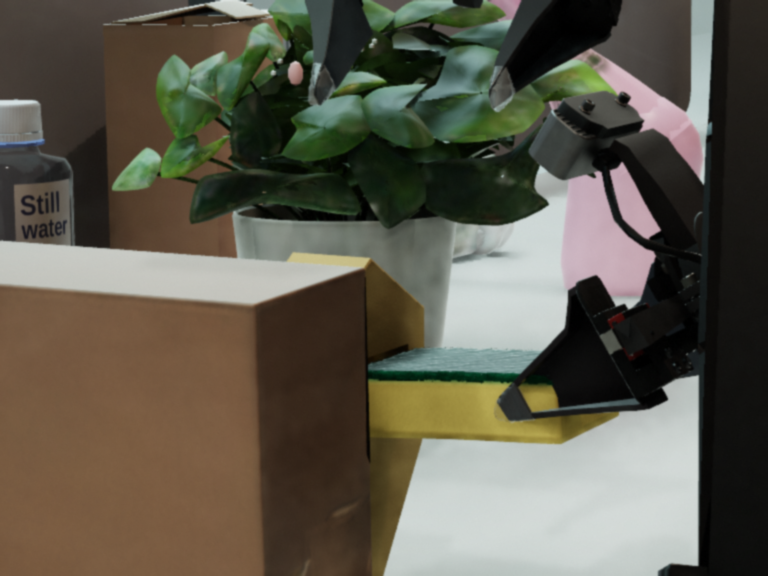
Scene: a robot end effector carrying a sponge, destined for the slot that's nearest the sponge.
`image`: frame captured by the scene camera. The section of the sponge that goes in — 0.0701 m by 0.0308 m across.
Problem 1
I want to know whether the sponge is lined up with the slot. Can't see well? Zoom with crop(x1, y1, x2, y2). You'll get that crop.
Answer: crop(310, 256, 630, 576)
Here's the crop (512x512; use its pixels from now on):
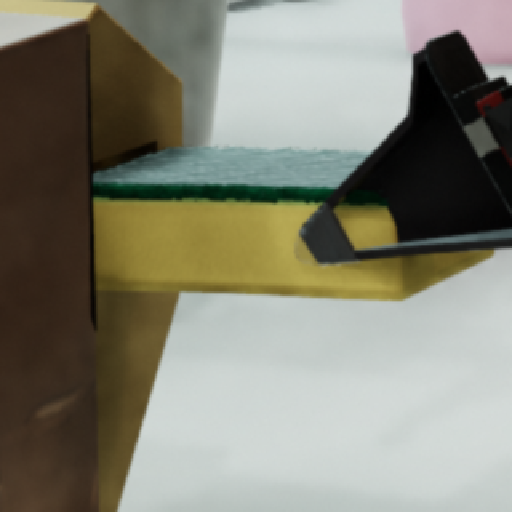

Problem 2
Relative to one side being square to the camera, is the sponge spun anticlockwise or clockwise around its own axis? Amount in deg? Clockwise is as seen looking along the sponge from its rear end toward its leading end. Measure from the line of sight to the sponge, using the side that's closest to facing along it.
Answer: Anticlockwise, 10 deg

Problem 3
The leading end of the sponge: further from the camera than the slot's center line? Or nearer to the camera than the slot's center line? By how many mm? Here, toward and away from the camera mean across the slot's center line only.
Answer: Further, 3.8 mm

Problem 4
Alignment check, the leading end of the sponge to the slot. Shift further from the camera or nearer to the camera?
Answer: Nearer

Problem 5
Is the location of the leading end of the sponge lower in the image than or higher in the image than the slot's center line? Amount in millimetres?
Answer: Higher, 0.9 mm

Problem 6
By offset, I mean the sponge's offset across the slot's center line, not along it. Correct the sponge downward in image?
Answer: Yes

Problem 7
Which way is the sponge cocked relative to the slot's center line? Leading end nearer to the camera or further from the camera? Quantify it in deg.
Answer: 0 deg

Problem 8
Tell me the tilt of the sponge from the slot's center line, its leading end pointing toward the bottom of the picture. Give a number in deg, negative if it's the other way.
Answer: 4

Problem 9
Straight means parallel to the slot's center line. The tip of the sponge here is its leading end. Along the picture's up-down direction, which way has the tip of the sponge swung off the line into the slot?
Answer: Downward

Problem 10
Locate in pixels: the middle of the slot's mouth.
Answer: (100, 214)

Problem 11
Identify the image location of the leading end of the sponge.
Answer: (118, 213)

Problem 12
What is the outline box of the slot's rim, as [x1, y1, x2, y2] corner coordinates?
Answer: [38, 139, 157, 294]

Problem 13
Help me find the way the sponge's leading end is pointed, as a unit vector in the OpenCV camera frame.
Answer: [-0.89, 0.00, 0.46]

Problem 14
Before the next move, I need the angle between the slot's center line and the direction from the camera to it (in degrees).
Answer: 62 deg

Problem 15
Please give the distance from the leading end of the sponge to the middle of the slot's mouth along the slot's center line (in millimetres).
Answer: 3.7 mm

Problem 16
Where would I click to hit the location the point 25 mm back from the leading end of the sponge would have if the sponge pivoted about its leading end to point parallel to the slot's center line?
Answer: (196, 221)

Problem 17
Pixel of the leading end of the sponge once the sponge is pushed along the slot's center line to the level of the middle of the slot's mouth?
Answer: (106, 212)

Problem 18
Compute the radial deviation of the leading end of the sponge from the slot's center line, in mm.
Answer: 3.9 mm
